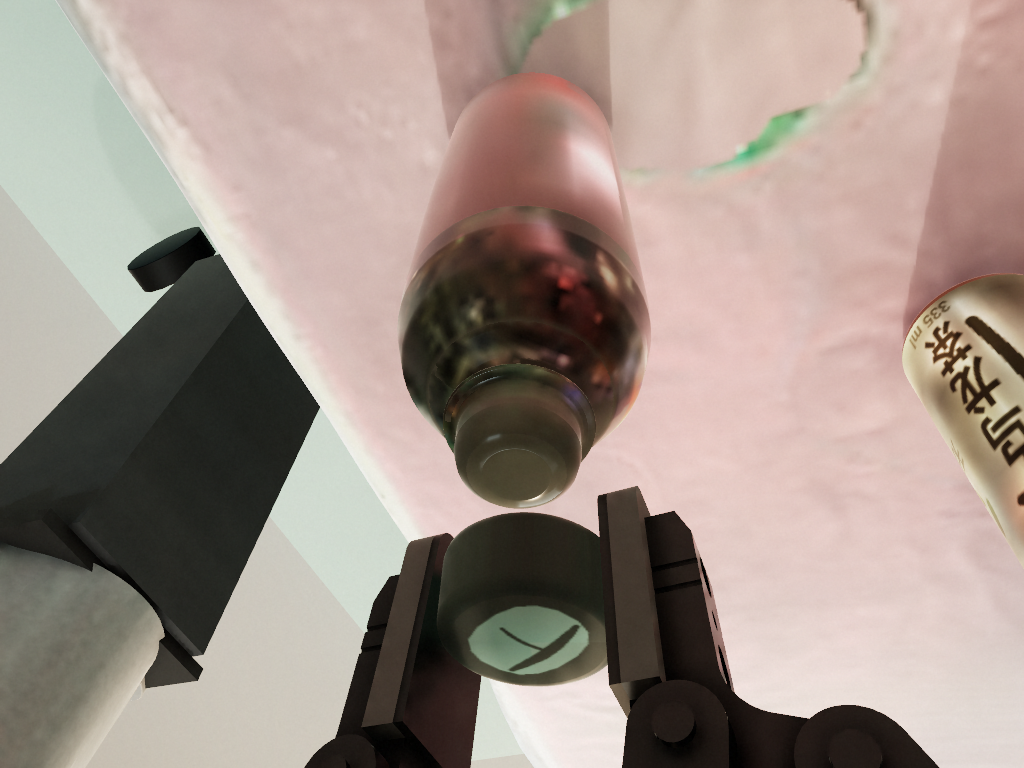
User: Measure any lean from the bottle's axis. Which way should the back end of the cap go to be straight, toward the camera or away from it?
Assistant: Toward the camera, by 1.5°.
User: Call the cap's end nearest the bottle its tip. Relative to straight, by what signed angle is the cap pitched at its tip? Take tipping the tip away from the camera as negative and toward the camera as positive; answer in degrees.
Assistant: +1.5°
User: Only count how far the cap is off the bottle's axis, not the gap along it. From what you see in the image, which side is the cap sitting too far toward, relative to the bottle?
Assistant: The right
